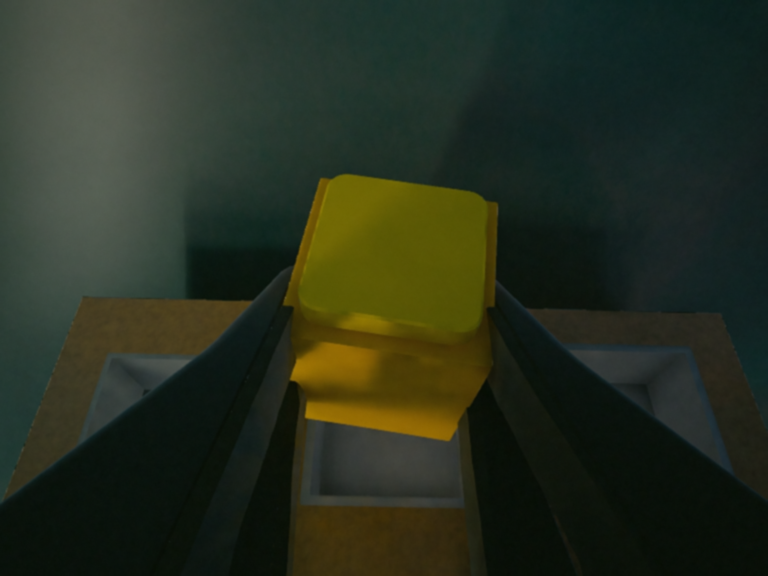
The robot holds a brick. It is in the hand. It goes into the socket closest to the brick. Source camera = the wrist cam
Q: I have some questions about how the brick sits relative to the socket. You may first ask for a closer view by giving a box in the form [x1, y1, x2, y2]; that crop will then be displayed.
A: [180, 140, 610, 570]
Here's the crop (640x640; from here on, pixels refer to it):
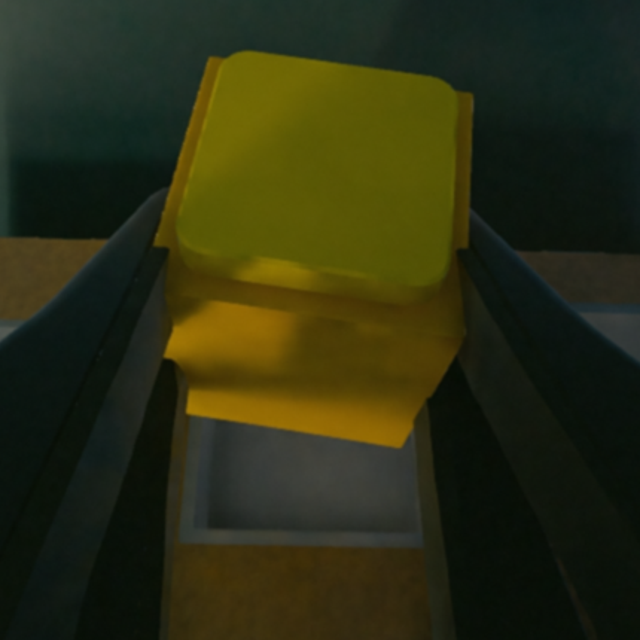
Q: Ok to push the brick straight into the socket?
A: No. Twist the brick 8° anticlockwise, as seen from its back end. Shift the brick 3 mm to the right and 7 mm toward the viewer. Then push it straight in.
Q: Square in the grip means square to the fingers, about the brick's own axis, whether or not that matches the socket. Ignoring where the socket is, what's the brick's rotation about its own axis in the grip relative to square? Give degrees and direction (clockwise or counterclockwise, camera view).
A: 8° clockwise
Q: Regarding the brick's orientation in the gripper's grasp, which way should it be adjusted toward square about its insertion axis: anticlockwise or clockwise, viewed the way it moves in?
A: Anticlockwise
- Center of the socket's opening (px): [317, 409]
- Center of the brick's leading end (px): [305, 327]
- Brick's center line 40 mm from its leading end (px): [323, 173]
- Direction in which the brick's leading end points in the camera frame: [-0.05, 0.53, 0.85]
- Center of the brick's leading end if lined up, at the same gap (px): [322, 376]
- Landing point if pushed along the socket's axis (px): [302, 364]
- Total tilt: 1°
